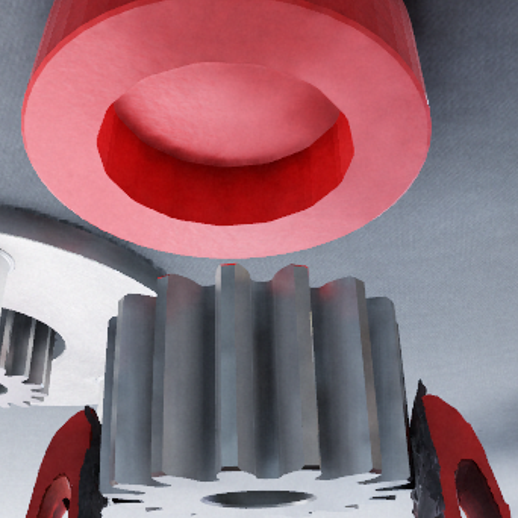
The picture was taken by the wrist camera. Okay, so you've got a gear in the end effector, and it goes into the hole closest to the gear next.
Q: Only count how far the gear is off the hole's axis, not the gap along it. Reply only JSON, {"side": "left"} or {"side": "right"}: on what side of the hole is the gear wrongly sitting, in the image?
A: {"side": "right"}

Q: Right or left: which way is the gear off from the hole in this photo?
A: It's off to the right.

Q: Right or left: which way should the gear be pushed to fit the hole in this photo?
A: It should be pushed to the left.

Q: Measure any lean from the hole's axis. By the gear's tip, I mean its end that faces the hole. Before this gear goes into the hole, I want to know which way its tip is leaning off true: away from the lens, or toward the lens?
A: Toward the lens

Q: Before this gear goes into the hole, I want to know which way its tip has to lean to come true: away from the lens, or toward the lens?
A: Away from the lens

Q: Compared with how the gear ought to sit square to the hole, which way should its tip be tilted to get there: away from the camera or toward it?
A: Away from the camera

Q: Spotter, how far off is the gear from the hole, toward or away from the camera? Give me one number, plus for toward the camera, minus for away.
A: +2.2 mm
